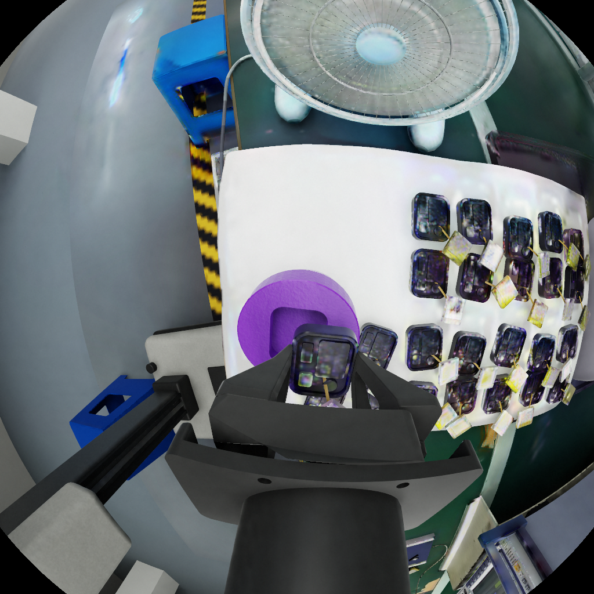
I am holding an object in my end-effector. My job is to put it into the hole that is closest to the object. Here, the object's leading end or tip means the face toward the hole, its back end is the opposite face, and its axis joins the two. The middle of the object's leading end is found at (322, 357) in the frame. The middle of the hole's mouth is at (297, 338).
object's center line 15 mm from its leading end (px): (322, 370)
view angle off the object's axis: 33.0 degrees
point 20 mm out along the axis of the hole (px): (294, 354)
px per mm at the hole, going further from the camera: 1.1
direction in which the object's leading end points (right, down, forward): [0.08, -0.34, 0.94]
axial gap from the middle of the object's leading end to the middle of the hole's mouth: 28 mm
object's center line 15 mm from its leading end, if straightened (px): (321, 371)
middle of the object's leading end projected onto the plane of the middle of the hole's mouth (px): (322, 335)

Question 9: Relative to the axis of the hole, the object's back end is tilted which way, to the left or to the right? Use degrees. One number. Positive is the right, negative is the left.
0.8

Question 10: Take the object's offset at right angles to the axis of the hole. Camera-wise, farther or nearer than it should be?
Nearer

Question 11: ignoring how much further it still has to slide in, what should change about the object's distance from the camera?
make it farther

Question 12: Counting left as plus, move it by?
19 mm

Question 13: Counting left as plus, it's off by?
-19 mm

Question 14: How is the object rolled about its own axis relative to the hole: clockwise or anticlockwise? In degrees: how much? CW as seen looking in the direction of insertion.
0.2 degrees anticlockwise
